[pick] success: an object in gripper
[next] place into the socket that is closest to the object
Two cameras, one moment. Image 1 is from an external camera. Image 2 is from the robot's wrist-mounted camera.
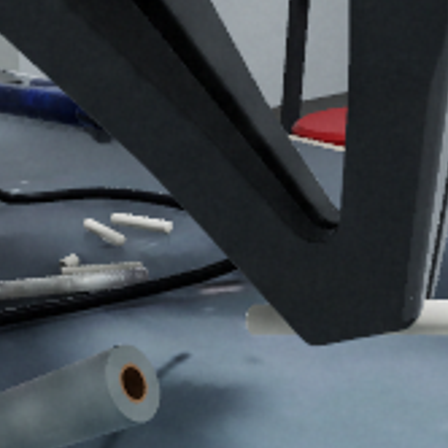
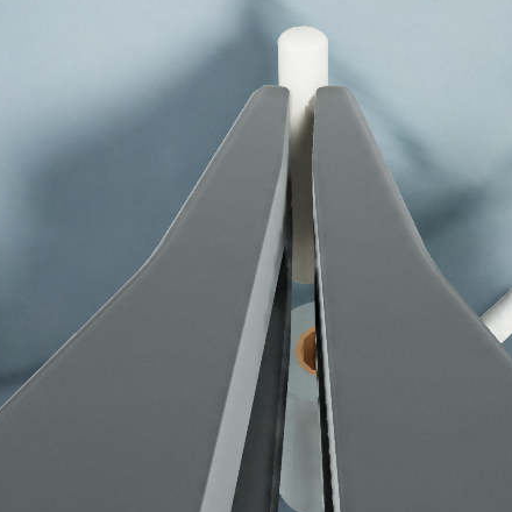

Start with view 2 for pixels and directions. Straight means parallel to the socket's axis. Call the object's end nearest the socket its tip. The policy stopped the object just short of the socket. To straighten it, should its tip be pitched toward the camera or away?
Its tip should be pitched away from the camera.
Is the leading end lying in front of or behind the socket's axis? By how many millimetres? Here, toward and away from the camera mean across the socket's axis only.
2.8 mm in front
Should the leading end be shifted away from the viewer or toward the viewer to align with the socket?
Away
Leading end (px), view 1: (251, 319)
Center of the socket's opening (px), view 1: (133, 383)
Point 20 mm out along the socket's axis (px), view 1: (236, 347)
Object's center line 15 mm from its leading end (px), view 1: (357, 318)
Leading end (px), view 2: (306, 272)
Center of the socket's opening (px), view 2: (324, 350)
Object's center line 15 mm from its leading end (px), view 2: (304, 153)
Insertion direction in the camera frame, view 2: [-0.02, 0.61, 0.79]
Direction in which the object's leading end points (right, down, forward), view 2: [0.00, 0.84, 0.54]
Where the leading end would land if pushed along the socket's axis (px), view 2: (307, 371)
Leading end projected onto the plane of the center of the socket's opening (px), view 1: (132, 363)
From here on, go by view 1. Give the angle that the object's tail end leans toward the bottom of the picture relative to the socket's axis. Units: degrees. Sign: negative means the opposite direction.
19
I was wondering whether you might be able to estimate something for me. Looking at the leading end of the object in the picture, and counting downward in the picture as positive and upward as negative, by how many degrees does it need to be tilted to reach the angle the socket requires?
+19°
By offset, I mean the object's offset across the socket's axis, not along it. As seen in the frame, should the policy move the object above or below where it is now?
Below
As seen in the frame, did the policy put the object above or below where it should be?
Above
